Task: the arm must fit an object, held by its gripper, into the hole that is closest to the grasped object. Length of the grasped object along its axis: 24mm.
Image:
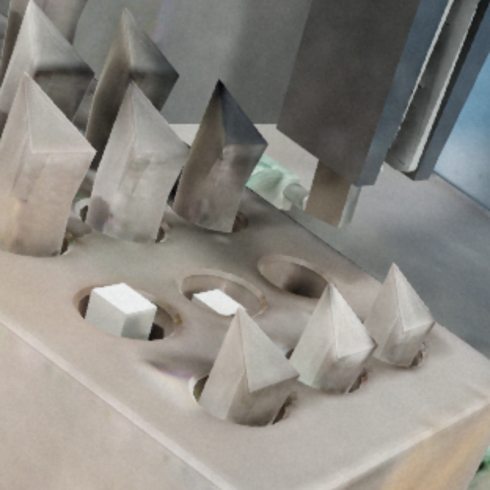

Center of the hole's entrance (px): [298, 276]
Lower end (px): [329, 216]
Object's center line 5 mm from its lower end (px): [337, 189]
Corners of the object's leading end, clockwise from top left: [304, 212], [320, 205], [353, 221], [337, 228]
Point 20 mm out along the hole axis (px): [335, 173]

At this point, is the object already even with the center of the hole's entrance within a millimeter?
No
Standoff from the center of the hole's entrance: 12.0 mm
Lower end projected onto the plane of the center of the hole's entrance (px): [307, 276]
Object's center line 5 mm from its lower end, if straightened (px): [338, 190]

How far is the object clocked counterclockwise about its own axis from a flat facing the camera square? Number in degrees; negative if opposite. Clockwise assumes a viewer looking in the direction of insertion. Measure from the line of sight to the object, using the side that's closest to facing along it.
-21

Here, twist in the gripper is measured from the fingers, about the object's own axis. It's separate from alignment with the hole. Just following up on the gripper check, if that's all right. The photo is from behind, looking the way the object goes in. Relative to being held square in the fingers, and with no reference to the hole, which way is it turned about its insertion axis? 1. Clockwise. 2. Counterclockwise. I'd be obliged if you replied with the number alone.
2

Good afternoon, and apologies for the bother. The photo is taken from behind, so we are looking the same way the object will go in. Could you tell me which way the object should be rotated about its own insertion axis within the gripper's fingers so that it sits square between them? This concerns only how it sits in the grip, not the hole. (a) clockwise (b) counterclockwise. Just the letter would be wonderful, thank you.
a

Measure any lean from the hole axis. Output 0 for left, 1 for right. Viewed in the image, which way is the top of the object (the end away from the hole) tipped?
0

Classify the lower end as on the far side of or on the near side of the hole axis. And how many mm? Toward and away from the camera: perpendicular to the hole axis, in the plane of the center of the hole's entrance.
1.3 mm to the far side

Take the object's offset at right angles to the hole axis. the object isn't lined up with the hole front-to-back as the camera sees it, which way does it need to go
forward, toward the camera
